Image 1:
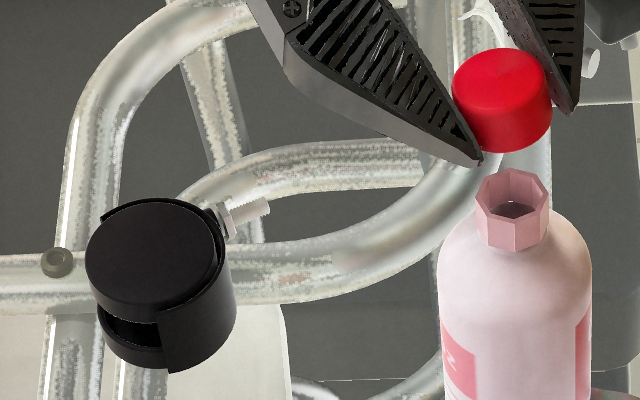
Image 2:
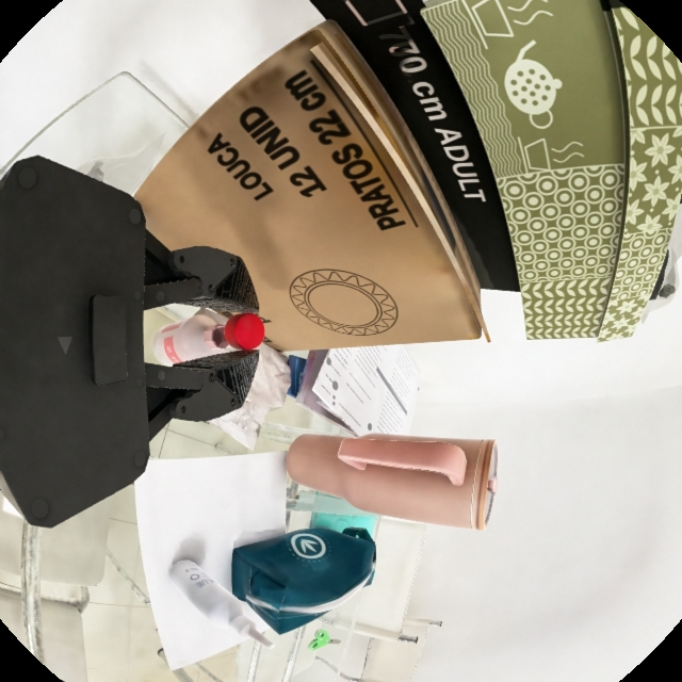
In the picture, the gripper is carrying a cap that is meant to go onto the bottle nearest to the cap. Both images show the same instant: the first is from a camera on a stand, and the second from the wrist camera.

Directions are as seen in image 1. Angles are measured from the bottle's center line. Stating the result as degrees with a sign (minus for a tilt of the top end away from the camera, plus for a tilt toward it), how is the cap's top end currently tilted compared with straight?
-3°
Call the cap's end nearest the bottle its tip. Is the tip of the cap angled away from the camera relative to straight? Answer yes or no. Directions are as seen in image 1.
no
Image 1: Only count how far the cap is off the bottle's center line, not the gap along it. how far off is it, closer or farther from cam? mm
farther, 2.3 mm
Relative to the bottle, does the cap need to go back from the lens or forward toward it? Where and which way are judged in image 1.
Forward toward the lens, 2.3 mm.
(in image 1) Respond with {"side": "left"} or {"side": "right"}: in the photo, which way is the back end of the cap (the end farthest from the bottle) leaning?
{"side": "left"}
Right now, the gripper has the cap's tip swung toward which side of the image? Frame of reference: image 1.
Right
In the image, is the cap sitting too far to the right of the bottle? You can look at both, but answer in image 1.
No
